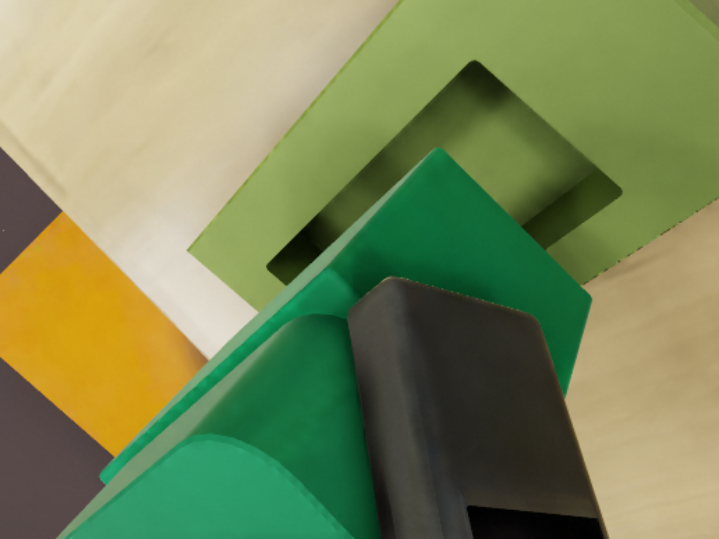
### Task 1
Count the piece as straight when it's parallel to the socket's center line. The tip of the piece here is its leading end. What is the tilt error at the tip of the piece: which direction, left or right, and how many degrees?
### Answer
Right, 7.4°

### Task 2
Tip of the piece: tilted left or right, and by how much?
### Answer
Right by 7.4°

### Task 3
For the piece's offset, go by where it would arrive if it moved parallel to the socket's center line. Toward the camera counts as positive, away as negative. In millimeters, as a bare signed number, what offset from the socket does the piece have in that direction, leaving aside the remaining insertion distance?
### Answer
-2.9

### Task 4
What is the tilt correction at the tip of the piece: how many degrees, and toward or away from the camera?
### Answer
2.6° toward the camera

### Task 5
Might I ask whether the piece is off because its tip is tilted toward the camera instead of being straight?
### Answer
No
